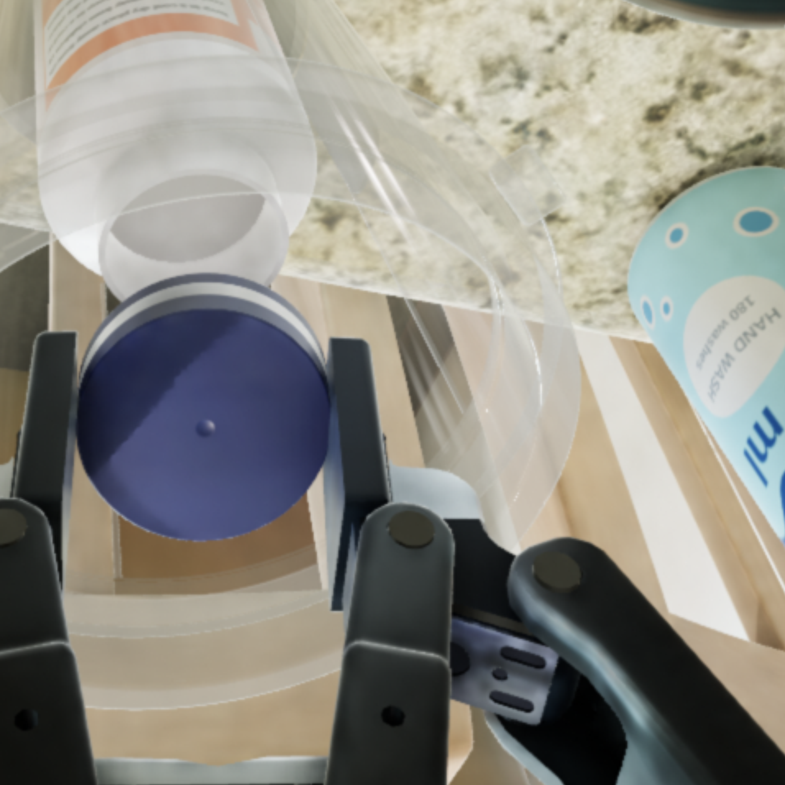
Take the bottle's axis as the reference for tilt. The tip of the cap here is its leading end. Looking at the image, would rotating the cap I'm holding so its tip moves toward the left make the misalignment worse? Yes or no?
No
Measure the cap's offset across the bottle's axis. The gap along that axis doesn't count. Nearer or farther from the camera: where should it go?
nearer
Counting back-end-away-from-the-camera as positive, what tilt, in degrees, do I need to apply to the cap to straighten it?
18 degrees
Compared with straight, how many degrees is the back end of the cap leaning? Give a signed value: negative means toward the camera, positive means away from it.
-18°
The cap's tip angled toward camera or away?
away
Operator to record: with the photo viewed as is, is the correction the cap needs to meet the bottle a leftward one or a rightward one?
Rightward
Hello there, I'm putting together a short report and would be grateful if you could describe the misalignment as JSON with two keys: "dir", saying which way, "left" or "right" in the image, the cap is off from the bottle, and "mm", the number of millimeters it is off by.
{"dir": "left", "mm": 3}
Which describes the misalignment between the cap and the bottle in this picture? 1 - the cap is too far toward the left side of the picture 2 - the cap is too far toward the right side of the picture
1
